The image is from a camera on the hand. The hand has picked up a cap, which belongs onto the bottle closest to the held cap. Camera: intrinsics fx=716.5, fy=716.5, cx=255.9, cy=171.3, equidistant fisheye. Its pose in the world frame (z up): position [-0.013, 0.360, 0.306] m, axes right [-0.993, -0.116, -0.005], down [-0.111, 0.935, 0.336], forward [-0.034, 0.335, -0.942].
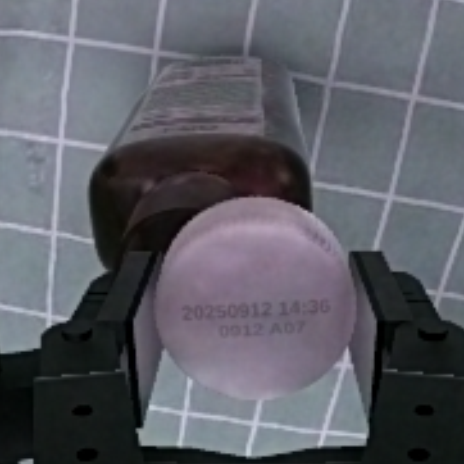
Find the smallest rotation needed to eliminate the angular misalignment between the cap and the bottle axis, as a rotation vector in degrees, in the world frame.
[-6, 0, 0]
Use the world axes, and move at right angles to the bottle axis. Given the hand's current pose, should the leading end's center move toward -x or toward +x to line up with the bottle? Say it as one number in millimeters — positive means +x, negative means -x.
+15.4
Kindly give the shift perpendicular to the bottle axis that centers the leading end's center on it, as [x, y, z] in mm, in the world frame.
[15.4, 3.3, 0.0]
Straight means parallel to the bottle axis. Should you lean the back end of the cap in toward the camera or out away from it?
away
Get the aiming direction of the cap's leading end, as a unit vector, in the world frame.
[-0.01, 0.10, -0.99]
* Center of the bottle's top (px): (187, 276)
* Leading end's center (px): (255, 287)
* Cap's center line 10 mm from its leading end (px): (255, 306)
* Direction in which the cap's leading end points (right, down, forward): [0.00, -0.24, 0.97]
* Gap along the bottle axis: 7.4 mm
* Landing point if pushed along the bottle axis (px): (255, 271)
